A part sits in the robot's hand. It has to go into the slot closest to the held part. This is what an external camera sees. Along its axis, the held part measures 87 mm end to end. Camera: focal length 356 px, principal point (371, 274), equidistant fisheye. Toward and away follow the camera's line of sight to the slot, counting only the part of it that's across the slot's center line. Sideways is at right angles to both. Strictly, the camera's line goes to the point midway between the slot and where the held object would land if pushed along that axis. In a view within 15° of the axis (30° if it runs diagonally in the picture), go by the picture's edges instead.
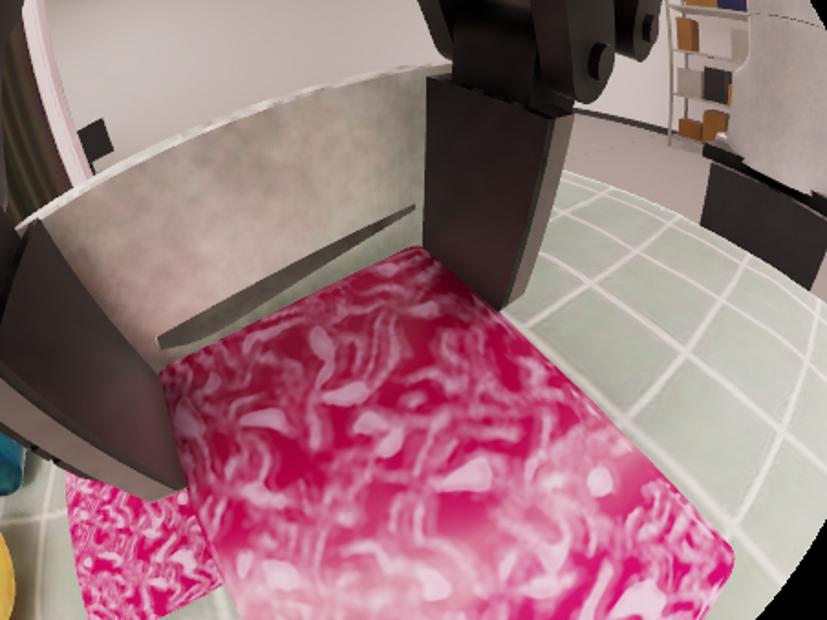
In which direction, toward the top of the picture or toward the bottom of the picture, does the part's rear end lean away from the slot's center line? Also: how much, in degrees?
down, 13°
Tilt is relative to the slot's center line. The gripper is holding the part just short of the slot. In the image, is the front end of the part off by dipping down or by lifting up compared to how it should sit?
up
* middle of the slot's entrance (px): (303, 271)
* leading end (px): (292, 302)
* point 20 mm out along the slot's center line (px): (364, 313)
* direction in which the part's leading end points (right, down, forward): [-0.53, -0.56, 0.64]
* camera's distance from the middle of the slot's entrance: 7.0 cm
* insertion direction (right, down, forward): [-0.61, -0.33, 0.72]
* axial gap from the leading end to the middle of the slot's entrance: 4.3 mm
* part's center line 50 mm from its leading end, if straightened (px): (534, 491)
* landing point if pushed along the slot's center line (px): (282, 293)
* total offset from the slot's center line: 6.0 mm
